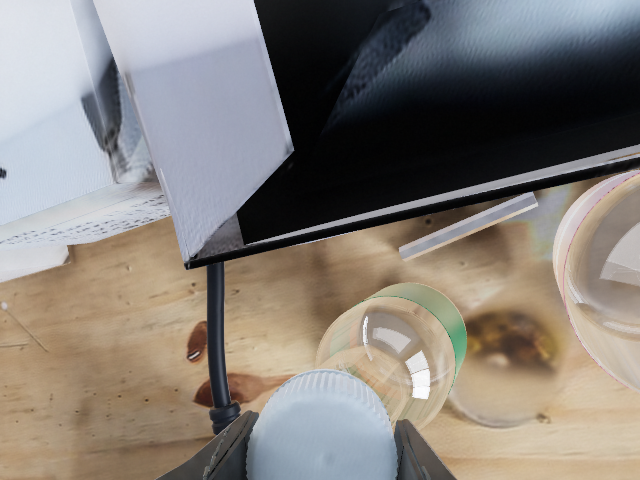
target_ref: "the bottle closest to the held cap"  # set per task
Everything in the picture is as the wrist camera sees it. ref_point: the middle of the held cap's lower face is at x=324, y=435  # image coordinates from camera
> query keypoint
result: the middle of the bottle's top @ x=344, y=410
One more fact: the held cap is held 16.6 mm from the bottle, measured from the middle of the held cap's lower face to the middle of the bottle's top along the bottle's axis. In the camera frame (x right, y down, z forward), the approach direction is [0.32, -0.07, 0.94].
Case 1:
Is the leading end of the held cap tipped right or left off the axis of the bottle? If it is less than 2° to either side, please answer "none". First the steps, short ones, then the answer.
Leading end at x=324, y=435
20 mm back along its center line: x=321, y=461
If it were straight, that would be at x=294, y=470
The difference has a component of 25.3 px right
At about 4.58 px/mm, that's 25.3 / 4.58 = 5.5 mm
Its rear end leans asin(5.5 / 20) = 16° that way, so its leading end points left
=> left
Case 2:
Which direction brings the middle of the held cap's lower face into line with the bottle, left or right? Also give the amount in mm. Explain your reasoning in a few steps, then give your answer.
Leading end at x=324, y=435, bottle at x=344, y=410
Gap along the axis ≈ 16.6 mm
Pushed straight on, it lands at x=344, y=412
Its miss has a component of 0.4 px left
Scale that way ≈ 3.65 px/mm
Offset = 0.4 / 3.65 = 0.1 mm
=> right, 0.1 mm
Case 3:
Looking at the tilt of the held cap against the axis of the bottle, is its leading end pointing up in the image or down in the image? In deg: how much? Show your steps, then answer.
Leading end at x=324, y=435
20 mm back along its center line: x=321, y=461
If it were straight, that would be at x=294, y=470
The difference has a component of 11.1 px up in the image
At about 4.68 px/mm, that's 11.1 / 4.68 = 2.4 mm
Its rear end leans asin(2.4 / 20) = 7° that way, so its leading end points down in the image
=> down, 7°
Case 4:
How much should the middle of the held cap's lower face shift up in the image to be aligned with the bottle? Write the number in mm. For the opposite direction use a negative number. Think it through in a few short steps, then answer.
Leading end at x=324, y=435, bottle at x=344, y=410
Gap along the axis ≈ 16.6 mm
Pushed straight on, it lands at x=344, y=412
Its miss has a component of 1.6 px down in the image
Scale that way ≈ 3.69 px/mm
Offset = 1.6 / 3.69 = 0.4 mm
=> 0.4
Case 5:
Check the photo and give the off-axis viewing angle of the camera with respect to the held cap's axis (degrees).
15°
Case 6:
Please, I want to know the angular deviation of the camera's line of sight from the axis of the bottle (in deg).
25°
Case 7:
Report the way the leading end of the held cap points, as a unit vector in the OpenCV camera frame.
[0.04, 0.05, 1.00]
